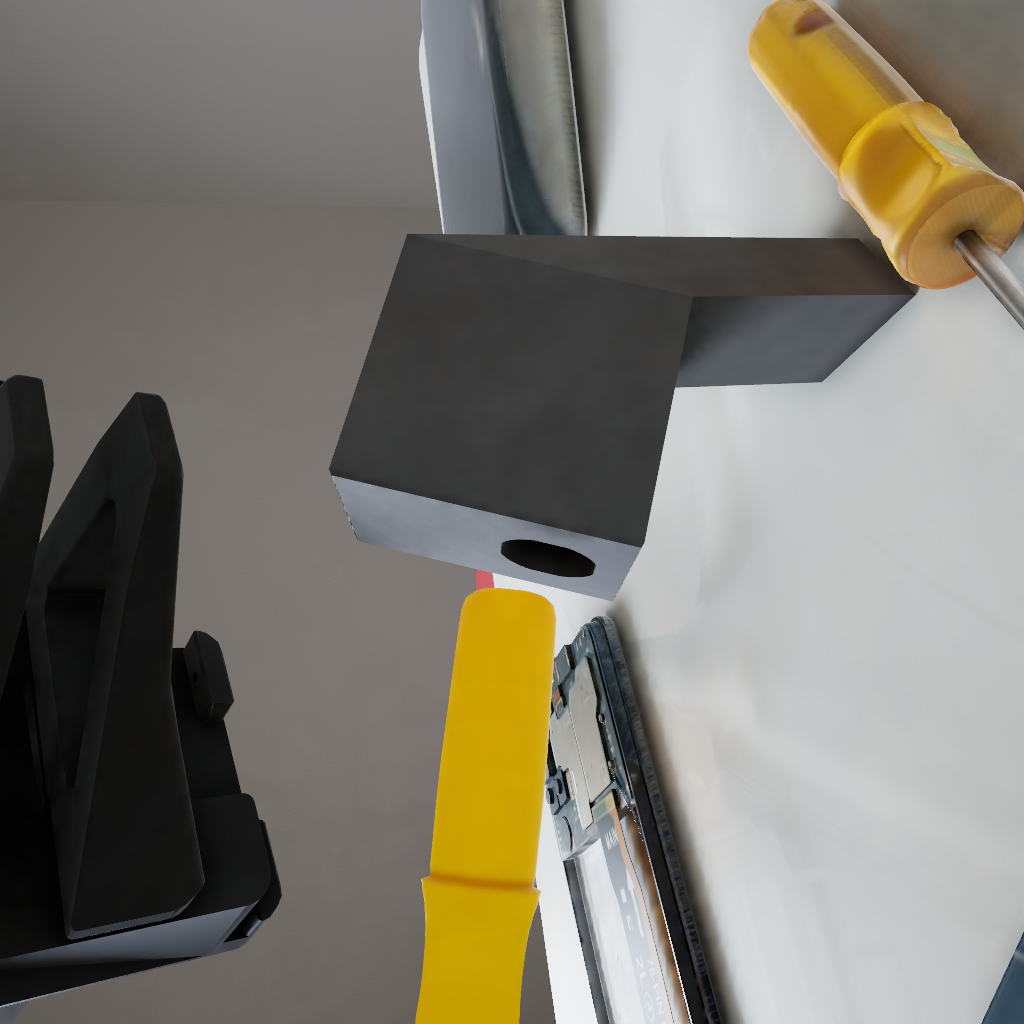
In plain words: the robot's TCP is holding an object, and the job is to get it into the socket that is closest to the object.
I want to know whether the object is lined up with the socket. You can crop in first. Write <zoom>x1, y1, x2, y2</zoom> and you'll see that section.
<zoom>230, 350, 820, 940</zoom>
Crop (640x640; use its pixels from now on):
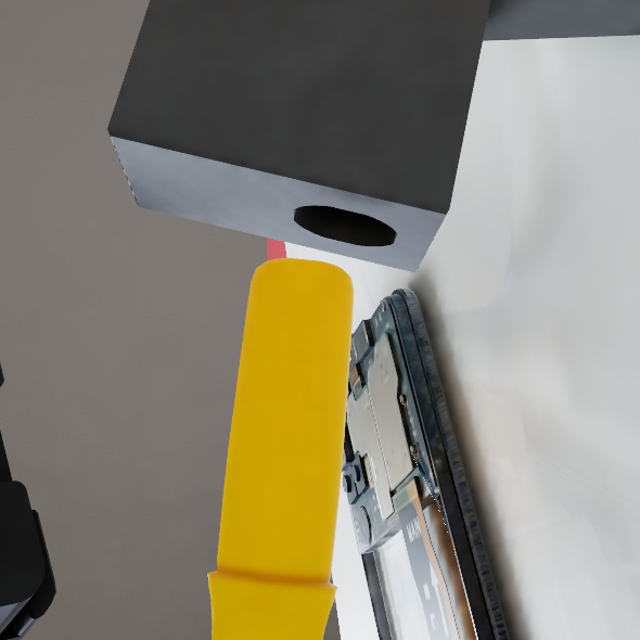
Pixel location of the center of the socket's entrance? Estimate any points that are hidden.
[344, 226]
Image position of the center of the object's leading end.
[304, 266]
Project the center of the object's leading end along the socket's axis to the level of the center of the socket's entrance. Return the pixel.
[320, 200]
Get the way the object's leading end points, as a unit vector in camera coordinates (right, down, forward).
[0.10, -0.94, 0.32]
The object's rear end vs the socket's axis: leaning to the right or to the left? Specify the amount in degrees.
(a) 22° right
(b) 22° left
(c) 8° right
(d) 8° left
c
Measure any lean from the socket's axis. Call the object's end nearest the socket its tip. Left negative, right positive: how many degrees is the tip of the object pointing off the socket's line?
-8°
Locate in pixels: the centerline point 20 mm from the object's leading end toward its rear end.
[285, 461]
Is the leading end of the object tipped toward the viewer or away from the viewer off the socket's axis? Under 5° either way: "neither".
neither
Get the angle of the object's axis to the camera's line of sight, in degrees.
76
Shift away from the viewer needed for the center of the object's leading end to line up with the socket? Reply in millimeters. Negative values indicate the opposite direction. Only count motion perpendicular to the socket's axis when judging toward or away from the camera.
+7.3
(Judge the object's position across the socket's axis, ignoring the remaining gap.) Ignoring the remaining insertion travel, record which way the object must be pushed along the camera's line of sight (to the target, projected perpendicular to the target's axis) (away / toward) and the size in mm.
Away, 7.3 mm
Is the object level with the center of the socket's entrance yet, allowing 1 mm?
no
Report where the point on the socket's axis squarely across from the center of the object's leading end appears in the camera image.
[329, 289]
